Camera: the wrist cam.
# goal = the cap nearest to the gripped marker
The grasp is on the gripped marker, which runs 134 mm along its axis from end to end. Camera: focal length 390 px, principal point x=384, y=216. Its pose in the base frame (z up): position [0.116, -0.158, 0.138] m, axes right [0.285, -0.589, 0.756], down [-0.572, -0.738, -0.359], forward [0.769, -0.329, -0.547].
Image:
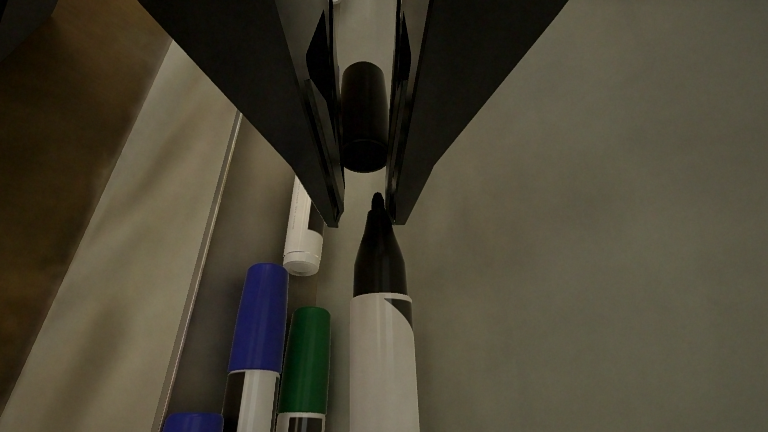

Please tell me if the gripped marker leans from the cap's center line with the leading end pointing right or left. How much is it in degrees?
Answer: left, 1°
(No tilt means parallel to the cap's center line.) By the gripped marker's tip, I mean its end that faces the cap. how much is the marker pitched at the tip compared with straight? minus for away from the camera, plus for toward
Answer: +7°
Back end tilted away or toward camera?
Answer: away
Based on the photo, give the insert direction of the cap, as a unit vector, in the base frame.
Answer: [0.89, 0.46, 0.00]
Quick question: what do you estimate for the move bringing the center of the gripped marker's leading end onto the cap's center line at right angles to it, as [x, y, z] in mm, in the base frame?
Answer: [-2.4, 4.5, -1.1]
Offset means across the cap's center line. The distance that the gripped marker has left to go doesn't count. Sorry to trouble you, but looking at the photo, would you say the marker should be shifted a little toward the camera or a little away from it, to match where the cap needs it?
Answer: toward
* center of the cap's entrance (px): x=364, y=156
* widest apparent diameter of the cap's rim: 46 px
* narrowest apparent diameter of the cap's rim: 30 px
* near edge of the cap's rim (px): x=363, y=140
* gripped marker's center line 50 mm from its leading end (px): x=382, y=358
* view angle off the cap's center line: 49°
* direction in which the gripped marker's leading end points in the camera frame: [-0.03, -0.91, 0.42]
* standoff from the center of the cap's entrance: 11.9 mm
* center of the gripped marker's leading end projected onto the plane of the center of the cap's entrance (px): x=377, y=162
